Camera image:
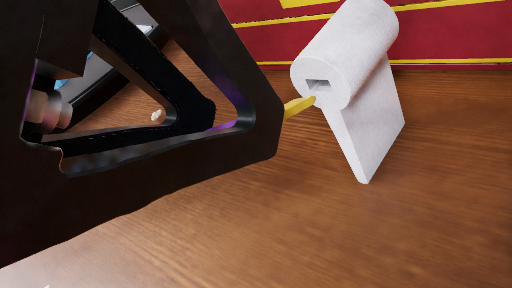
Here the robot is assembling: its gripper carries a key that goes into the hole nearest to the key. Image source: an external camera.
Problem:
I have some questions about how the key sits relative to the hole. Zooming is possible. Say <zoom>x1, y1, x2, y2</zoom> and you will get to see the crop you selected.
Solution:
<zoom>280, 60, 380, 160</zoom>
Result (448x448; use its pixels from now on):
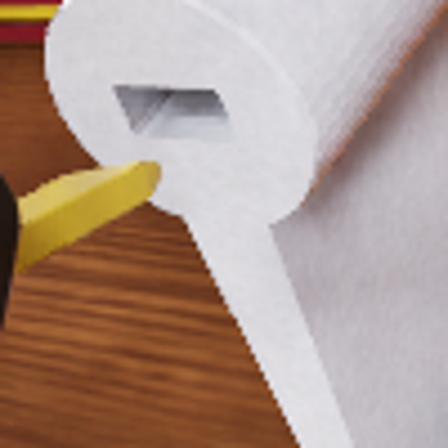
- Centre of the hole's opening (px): x=174, y=113
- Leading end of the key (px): x=130, y=174
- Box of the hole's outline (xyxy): [110, 84, 240, 143]
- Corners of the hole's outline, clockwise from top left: x=110, y=84, x=217, y=89, x=240, y=143, x=134, y=136
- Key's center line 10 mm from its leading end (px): x=50, y=217
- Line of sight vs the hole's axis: 53°
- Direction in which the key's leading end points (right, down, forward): [0.67, -0.39, 0.63]
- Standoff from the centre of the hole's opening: 6.8 mm
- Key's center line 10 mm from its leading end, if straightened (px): x=60, y=262
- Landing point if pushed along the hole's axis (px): x=175, y=117

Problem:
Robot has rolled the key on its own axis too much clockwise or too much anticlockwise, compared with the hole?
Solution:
anticlockwise

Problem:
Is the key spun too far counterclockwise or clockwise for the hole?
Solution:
Counterclockwise

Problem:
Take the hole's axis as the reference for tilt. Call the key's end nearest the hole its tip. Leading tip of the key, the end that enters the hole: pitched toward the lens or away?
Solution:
Away

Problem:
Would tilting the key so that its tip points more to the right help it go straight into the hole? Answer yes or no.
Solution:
no

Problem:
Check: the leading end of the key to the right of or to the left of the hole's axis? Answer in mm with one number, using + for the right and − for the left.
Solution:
0.2
